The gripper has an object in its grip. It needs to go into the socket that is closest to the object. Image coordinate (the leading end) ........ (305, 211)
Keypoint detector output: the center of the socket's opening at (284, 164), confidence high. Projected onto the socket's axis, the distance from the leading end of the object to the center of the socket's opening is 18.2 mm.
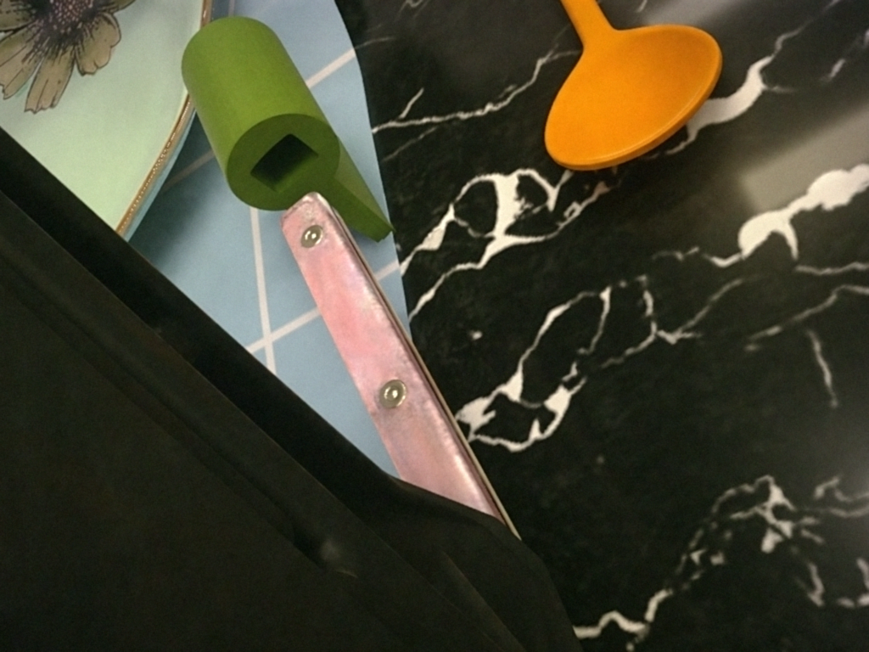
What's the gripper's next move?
Twist the object 6 deg counterclockwise, as seen from its back end. Then push it straight in.
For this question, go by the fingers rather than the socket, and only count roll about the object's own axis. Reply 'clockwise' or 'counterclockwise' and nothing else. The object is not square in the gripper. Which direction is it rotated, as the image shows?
clockwise
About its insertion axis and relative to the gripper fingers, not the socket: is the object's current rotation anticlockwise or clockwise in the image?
clockwise
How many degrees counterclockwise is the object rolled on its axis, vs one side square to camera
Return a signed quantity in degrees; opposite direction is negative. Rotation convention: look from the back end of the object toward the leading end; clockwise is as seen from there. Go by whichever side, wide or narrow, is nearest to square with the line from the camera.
16
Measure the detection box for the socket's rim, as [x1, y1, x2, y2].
[246, 130, 321, 195]
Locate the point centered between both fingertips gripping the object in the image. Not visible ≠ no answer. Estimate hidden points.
(477, 570)
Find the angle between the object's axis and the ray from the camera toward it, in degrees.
42
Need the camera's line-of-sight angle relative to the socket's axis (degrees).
39
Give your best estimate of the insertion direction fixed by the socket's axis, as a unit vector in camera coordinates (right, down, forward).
[-0.40, -0.69, 0.61]
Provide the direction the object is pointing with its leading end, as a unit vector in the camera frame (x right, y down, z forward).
[-0.40, -0.68, 0.61]
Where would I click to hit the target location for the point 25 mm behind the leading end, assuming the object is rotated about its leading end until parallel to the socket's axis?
(343, 286)
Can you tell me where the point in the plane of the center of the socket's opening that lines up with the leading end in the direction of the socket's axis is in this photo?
(281, 164)
